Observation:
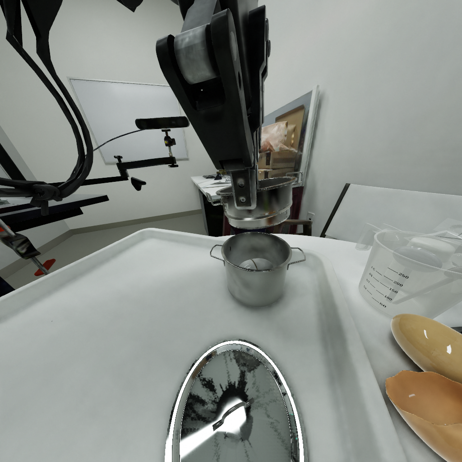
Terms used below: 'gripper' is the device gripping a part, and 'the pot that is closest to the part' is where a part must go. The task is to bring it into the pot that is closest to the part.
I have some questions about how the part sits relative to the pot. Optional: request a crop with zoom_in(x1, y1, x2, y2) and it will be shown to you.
zoom_in(180, 160, 320, 300)
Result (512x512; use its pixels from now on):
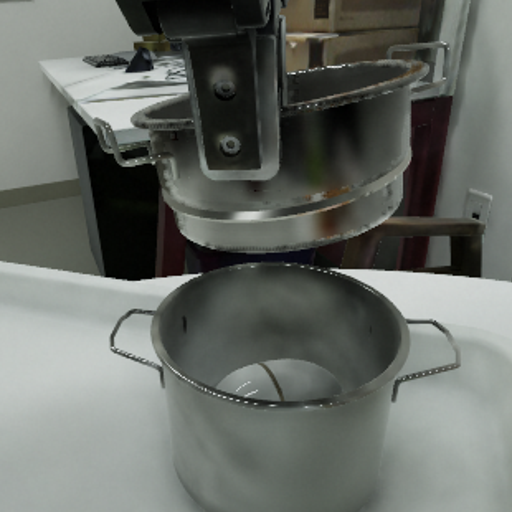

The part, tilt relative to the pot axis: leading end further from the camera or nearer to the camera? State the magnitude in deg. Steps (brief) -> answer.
Leading end at [284, 210]
10 mm back along its center line: [281, 185]
If it were straight, that would be at [285, 185]
The difference has a component of 0.3 px further from the camera
At about 0.87 px/mm, that's 0.3 / 0.87 = 0.3 mm
Its top leans asin(0.3 / 10) = 2° that way, so its leading end points nearer to the camera
Answer: 2° nearer

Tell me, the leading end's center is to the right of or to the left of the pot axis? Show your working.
Leading end at [284, 210], pot at [275, 318]
Gap along the axis ≈ 37.5 mm
Pushed straight in, it lands at [282, 294]
Its miss has a component of 6.5 px to the right
Scale that way ≈ 2.54 px/mm
Offset = 6.5 / 2.54 = 2.6 mm
Answer: Right

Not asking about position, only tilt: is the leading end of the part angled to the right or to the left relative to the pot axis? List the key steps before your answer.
Leading end at [284, 210]
10 mm back along its center line: [281, 185]
If it were straight, that would be at [285, 185]
The difference has a component of 3.6 px to the left
At about 2.73 px/mm, that's 3.6 / 2.73 = 1.3 mm
Its top leans asin(1.3 / 10) = 7° that way, so its leading end points to the right
Answer: Right

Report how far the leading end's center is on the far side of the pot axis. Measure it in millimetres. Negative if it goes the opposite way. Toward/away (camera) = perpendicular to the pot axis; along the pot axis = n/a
+17.6

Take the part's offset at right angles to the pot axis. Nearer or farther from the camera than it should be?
farther
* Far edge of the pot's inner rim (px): [277, 264]
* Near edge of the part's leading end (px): [283, 255]
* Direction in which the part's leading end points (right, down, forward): [0.19, 0.90, 0.40]
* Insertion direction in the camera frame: [0.06, 0.89, 0.45]
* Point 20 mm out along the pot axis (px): [276, 272]
